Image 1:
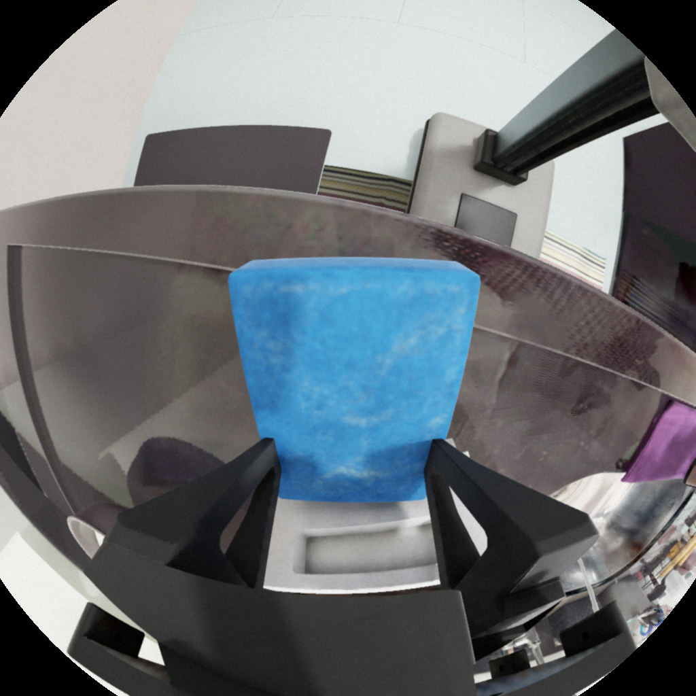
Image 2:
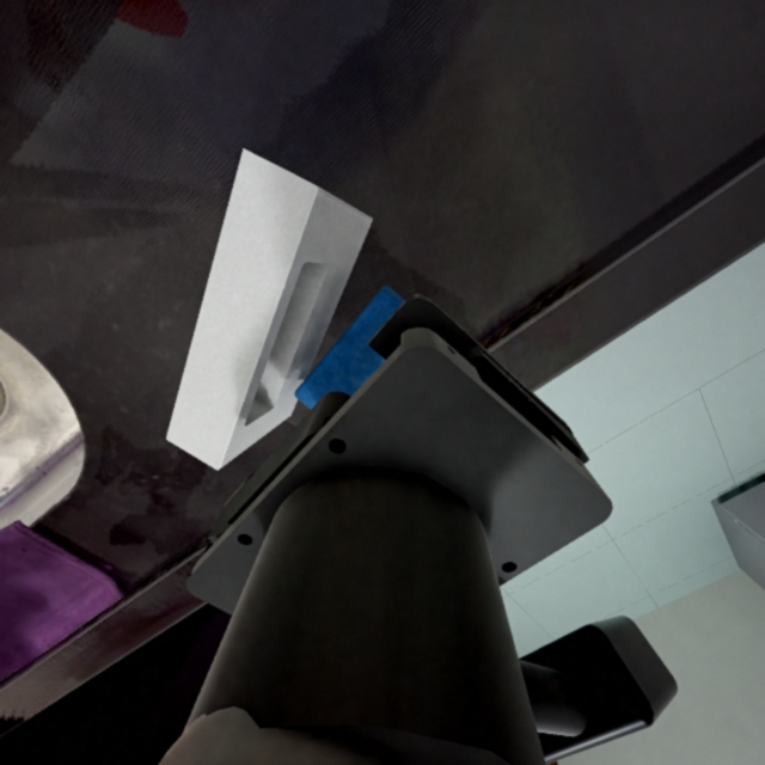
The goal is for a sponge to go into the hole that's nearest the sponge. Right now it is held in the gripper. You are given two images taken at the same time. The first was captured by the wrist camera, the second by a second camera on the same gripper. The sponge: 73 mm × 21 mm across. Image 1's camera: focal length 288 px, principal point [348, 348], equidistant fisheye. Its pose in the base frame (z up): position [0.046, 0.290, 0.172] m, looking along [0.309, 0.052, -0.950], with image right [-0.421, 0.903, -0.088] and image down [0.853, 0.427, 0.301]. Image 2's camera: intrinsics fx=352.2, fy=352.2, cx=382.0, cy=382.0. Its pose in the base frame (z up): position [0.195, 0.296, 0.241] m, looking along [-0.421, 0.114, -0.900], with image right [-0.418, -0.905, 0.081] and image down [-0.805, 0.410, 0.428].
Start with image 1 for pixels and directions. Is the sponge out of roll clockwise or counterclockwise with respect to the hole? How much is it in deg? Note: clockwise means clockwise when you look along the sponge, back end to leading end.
0.2 degrees clockwise
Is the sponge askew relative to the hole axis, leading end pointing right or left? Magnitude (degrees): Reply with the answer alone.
15.3 degrees left
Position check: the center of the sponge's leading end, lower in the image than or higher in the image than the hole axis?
Higher
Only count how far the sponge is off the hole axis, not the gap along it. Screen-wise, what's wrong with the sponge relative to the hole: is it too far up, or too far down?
It's too far up on the screen.
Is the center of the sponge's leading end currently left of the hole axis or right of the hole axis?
Left
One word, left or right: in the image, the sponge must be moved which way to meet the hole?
right
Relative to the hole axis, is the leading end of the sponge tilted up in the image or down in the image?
Down
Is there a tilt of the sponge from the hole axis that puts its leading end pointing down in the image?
Yes
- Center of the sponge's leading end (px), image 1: [352, 487]
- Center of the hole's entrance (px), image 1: [367, 548]
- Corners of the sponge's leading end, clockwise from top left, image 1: [284, 468], [419, 469], [425, 501], [278, 499]
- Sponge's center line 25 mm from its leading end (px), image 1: [352, 455]
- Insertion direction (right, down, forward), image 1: [0.27, 0.76, 0.59]
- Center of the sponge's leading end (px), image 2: [337, 340]
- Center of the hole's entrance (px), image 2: [286, 347]
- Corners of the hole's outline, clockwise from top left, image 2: [303, 261], [330, 264], [273, 408], [243, 428]
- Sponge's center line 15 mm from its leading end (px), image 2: [360, 359]
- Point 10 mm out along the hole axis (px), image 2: [305, 358]
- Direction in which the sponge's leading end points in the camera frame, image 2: [-0.75, -0.63, -0.17]
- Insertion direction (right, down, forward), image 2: [-0.87, -0.48, 0.08]
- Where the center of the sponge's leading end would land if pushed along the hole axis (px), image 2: [318, 329]
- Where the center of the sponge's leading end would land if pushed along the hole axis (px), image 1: [357, 495]
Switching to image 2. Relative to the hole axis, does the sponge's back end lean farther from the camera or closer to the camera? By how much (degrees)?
14.6 degrees farther
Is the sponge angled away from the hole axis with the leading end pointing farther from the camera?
No
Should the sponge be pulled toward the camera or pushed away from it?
pulled
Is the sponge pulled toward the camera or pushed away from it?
pushed
